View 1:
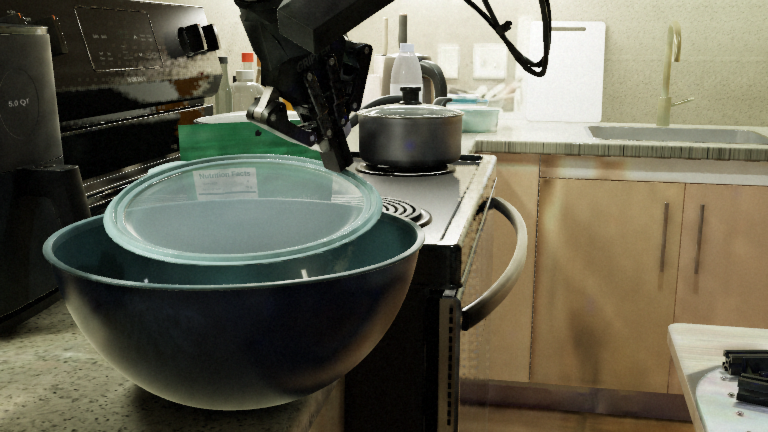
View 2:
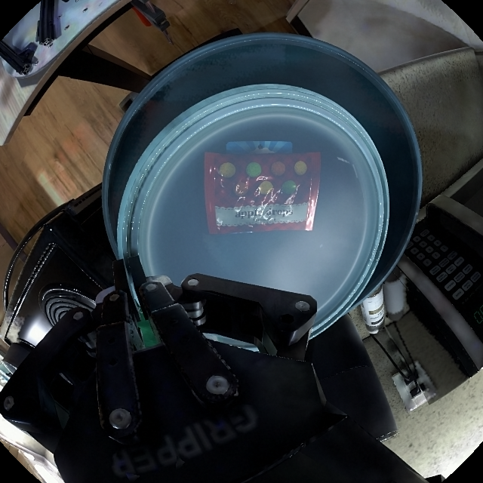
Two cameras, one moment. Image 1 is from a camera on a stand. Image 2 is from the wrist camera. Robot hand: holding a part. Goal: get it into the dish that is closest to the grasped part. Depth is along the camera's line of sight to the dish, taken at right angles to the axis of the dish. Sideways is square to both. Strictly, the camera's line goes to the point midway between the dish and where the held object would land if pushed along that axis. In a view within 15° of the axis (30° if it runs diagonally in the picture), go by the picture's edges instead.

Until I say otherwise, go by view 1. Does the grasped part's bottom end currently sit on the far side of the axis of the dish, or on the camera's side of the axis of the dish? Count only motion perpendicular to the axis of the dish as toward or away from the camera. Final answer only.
Far side
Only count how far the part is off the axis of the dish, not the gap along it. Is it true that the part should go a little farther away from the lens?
No
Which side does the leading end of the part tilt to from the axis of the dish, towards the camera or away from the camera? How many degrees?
12 deg away
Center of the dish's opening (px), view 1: (241, 235)
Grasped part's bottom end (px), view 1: (245, 210)
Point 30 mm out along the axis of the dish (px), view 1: (240, 199)
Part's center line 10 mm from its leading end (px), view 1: (244, 199)
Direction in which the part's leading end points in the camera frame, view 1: [-0.01, 0.91, 0.41]
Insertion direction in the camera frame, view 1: [-0.01, 0.98, 0.21]
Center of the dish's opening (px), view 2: (288, 228)
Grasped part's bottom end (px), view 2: (276, 252)
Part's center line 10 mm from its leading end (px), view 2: (281, 258)
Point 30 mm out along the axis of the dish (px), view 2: (299, 248)
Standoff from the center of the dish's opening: 17.6 mm
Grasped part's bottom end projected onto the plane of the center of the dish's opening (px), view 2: (271, 240)
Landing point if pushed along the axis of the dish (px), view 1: (245, 231)
